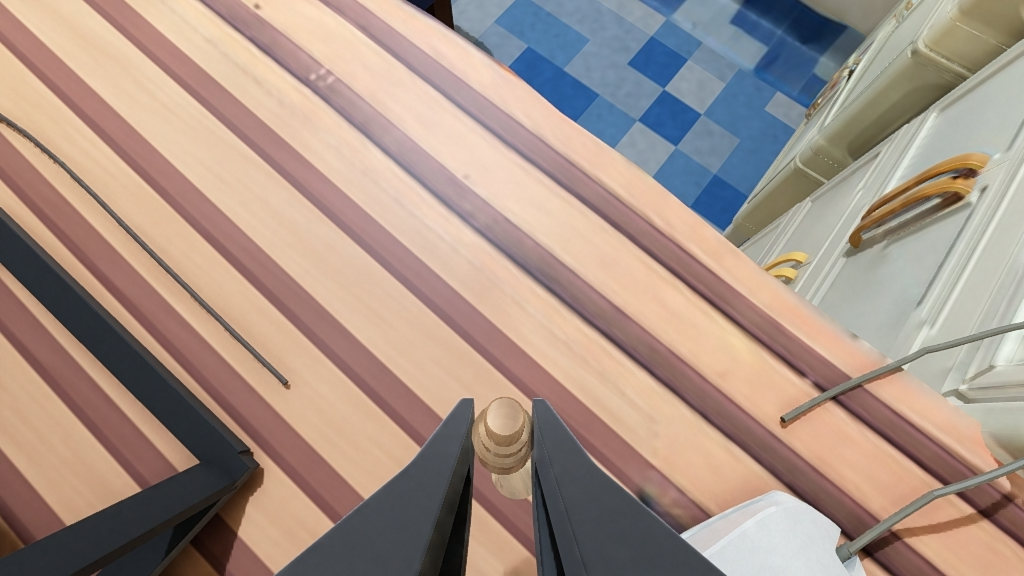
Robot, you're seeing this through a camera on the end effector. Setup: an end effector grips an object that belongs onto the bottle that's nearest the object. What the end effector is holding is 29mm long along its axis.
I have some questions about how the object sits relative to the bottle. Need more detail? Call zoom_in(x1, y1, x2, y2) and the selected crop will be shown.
zoom_in(390, 320, 600, 530)
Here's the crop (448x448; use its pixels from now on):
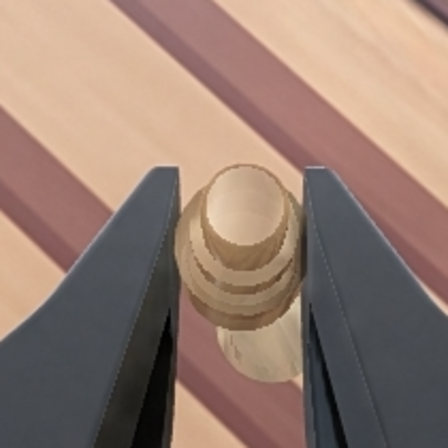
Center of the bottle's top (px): [275, 334]
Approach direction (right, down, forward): [-0.03, 0.25, 0.97]
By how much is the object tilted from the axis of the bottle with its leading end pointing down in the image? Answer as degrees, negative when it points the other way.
13.3
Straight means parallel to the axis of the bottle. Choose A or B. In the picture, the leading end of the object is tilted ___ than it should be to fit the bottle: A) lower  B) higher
A
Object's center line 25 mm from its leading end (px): [244, 215]
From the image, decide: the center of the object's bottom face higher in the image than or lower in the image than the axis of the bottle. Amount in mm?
Higher, 8 mm
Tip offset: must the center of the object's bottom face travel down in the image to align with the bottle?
Yes
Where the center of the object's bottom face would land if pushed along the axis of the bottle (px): [241, 261]
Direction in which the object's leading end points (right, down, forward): [-0.02, 0.47, 0.88]
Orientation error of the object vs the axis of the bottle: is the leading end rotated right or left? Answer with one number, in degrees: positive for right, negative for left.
0.2
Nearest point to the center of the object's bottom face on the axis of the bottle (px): [277, 343]
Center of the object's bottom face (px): [242, 265]
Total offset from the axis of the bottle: 9 mm
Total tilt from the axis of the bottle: 13.3 deg
